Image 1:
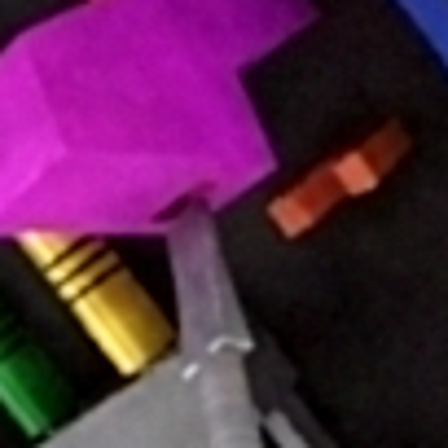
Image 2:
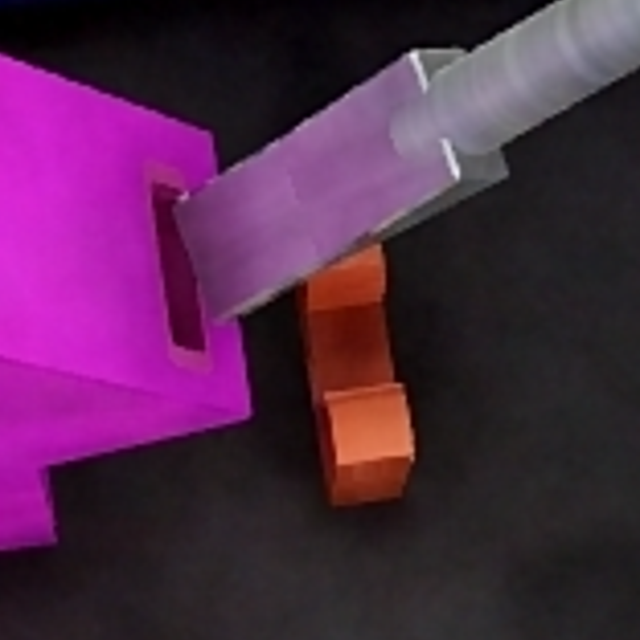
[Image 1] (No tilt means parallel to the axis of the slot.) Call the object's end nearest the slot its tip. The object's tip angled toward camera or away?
away
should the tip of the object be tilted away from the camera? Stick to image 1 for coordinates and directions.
no
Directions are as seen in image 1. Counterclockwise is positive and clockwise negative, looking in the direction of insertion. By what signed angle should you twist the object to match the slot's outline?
-7°
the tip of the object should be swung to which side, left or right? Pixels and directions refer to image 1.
left
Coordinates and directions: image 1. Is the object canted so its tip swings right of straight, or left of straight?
Right
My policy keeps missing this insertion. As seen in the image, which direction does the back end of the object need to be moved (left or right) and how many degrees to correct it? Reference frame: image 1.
Right, 7 degrees
